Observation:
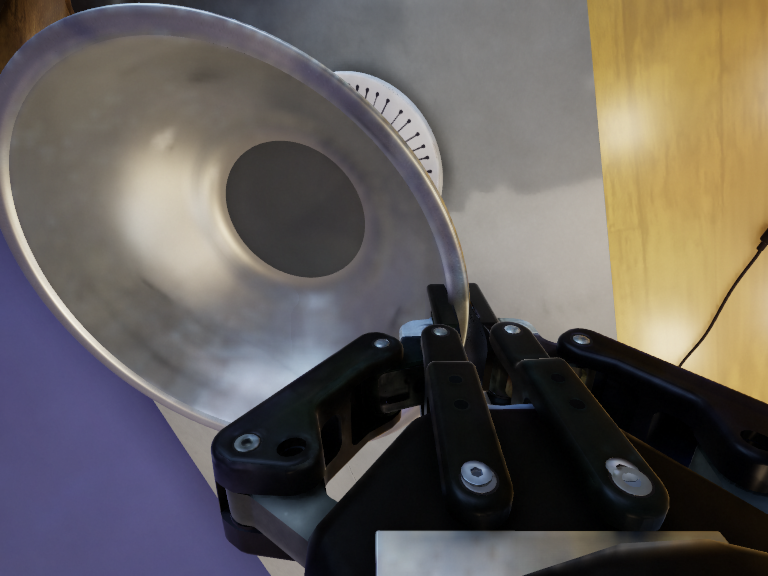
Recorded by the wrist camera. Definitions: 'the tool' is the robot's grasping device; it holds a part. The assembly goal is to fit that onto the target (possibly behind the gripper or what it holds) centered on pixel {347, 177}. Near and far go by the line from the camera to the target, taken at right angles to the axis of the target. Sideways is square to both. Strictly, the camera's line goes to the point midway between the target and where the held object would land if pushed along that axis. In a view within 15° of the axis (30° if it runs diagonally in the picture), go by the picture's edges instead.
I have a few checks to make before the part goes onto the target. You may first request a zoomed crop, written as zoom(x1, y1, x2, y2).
zoom(80, 0, 500, 420)
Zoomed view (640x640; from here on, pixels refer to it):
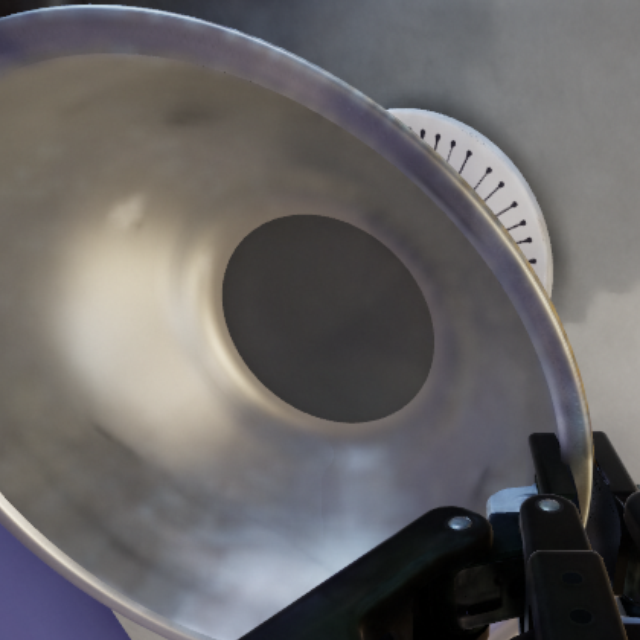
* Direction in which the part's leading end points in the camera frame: [0.22, -0.57, 0.79]

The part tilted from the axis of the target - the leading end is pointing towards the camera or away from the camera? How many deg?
4° away

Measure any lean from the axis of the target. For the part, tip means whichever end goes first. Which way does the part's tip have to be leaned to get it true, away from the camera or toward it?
Toward

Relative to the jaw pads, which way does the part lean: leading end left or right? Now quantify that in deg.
14° right

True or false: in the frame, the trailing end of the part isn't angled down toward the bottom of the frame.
False

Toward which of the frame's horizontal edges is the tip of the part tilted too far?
Toward the top edge
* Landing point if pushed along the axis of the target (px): [356, 308]
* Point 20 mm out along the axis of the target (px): [382, 287]
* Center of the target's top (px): [407, 271]
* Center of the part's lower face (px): [327, 327]
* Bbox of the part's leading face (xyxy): [207, 194, 451, 433]

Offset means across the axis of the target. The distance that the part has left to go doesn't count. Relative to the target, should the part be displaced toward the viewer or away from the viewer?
Toward the viewer

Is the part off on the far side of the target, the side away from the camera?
Yes
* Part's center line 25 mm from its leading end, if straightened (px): [287, 354]
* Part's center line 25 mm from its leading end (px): [297, 360]
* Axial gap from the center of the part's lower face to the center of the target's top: 21.5 mm
